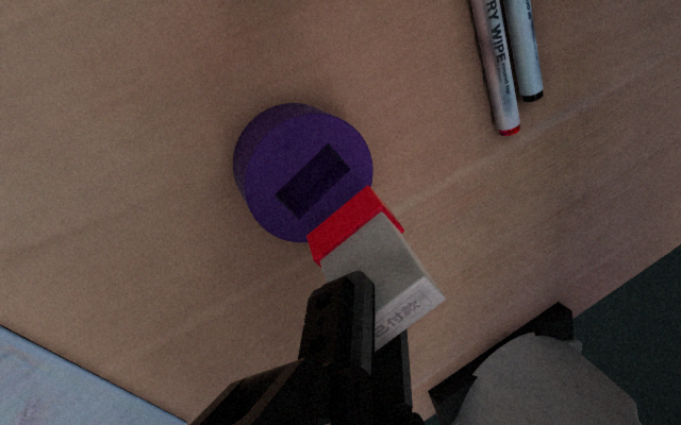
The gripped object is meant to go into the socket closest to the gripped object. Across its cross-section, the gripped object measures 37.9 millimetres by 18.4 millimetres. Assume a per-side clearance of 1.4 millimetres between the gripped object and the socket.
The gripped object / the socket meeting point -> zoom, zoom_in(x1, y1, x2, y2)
zoom_in(220, 60, 530, 370)
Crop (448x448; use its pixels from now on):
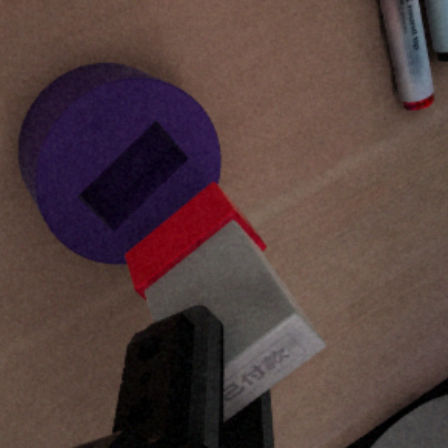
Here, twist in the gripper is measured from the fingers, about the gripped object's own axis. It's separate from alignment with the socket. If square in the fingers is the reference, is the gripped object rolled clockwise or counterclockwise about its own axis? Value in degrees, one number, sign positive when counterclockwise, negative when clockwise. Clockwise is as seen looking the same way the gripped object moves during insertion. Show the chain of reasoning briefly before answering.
Across its leading end, its midline runs from (141, 270) to (229, 198)
Square in the fingers, that would run from (140, 269) to (230, 199)
So it's rolled about 1° counterclockwise
Answer: 1
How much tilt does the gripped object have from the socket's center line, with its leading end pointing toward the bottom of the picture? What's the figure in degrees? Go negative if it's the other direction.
-5
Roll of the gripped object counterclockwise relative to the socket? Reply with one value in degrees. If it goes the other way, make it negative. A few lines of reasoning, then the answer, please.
Across its leading end, its midline runs from (141, 270) to (229, 198)
Matched to the socket, that would run from (140, 270) to (230, 198)
So it's rolled about 1° counterclockwise
Answer: 1
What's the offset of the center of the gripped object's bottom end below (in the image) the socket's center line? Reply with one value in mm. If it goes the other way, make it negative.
7.5
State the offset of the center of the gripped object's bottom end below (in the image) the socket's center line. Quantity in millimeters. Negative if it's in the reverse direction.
7.5
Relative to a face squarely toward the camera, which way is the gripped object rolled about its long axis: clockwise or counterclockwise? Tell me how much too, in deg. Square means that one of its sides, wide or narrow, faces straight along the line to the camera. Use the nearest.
Counterclockwise, 16°
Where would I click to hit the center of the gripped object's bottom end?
(184, 234)
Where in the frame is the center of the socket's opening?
(134, 177)
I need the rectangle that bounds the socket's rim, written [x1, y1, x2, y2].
[77, 120, 188, 231]
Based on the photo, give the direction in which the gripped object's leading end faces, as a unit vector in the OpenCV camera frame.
[-0.22, -0.47, 0.85]
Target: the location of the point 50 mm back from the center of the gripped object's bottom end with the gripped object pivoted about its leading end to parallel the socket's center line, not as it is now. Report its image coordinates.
(264, 311)
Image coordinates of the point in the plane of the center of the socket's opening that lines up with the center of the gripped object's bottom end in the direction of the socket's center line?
(142, 194)
